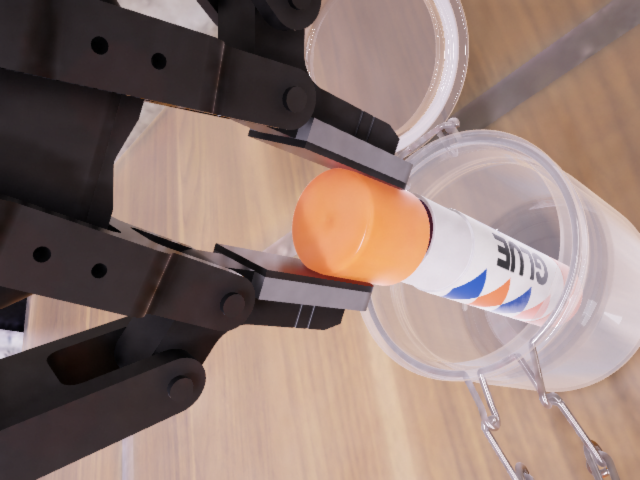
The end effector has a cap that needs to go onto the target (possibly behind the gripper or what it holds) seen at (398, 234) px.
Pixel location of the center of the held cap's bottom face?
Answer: [387, 236]

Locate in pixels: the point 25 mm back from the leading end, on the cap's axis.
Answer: [327, 219]

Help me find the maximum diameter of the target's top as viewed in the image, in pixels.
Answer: 89 px

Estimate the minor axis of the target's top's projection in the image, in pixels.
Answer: 67 px

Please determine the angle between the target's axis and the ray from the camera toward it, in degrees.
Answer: 41 deg

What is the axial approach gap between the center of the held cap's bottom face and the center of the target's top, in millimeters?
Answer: 4 mm

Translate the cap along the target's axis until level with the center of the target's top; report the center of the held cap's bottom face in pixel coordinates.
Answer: [396, 239]

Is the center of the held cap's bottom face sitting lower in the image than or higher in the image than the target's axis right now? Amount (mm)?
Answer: lower, 2 mm

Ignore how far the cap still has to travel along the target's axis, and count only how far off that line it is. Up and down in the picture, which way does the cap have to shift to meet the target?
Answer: Up

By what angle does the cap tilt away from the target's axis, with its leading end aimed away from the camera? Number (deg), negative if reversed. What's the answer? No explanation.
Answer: 5

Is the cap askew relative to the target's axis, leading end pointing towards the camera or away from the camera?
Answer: away

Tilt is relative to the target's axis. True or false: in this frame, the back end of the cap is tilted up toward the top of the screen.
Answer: False
